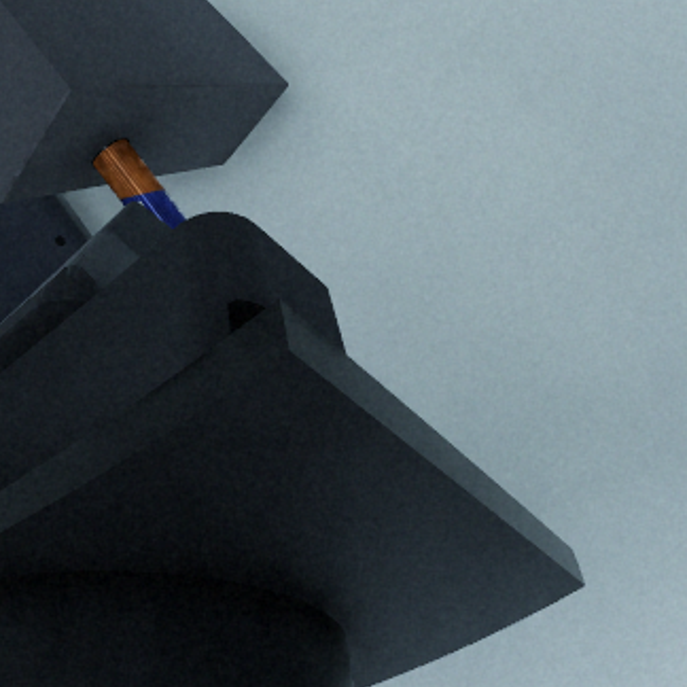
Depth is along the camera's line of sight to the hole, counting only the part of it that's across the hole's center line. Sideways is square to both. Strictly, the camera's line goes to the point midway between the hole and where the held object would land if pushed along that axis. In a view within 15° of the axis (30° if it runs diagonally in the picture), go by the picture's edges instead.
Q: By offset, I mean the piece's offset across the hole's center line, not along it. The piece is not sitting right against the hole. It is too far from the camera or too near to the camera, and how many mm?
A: Too near to the camera, by 5.3 mm.

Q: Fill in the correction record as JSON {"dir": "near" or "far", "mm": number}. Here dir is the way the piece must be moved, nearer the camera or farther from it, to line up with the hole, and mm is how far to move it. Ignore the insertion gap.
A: {"dir": "far", "mm": 5.3}

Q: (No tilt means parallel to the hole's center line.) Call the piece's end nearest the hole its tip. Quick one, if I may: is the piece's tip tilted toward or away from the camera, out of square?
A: Toward

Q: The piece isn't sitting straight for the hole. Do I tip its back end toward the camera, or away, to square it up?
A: Toward

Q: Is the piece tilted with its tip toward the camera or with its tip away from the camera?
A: It's tilted 10.4° with its tip toward the camera.
